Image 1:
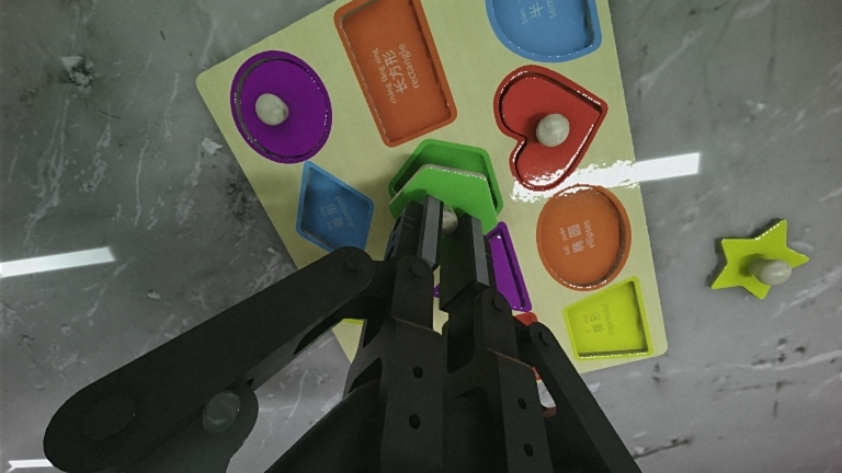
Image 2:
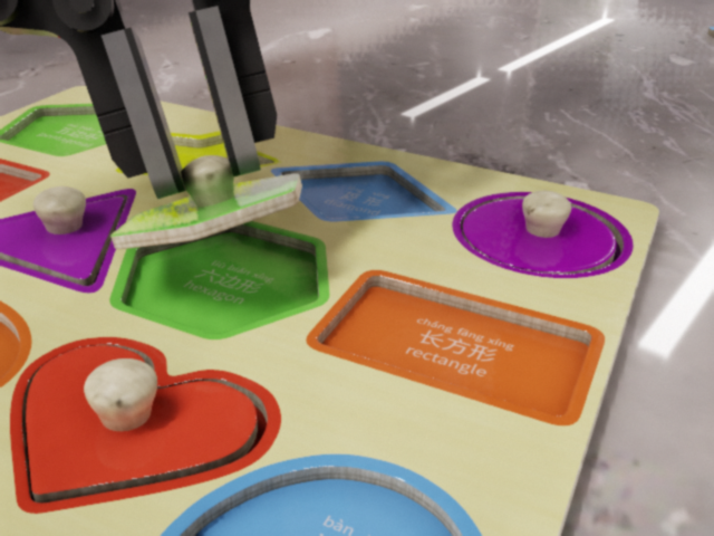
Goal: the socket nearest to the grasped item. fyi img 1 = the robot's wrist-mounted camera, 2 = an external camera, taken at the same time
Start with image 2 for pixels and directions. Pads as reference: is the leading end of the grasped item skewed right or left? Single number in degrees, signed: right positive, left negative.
0
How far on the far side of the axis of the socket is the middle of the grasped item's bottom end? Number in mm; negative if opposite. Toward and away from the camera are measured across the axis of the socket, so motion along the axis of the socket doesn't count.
3.3
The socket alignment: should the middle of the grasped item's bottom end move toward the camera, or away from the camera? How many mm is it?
toward, 3.3 mm
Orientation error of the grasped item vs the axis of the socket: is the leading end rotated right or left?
right
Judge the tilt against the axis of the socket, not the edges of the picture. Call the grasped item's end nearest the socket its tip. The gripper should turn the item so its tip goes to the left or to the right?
So the tip goes to the left.
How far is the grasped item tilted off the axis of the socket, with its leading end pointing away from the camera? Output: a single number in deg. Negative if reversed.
-18
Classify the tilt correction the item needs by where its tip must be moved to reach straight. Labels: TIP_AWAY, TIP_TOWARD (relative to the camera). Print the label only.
TIP_AWAY
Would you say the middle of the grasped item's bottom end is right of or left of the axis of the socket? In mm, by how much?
left, 1.6 mm
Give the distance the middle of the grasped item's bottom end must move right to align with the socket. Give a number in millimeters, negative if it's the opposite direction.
1.6
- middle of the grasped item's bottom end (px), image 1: (444, 210)
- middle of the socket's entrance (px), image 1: (445, 196)
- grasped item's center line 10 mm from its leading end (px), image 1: (444, 224)
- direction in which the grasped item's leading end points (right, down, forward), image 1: [0.06, -0.66, 0.75]
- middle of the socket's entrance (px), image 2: (224, 270)
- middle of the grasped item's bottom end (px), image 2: (213, 216)
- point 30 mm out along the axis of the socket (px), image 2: (216, 160)
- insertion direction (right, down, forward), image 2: [-0.03, 0.85, 0.52]
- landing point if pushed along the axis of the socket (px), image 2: (217, 264)
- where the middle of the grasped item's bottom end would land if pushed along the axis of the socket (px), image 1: (444, 204)
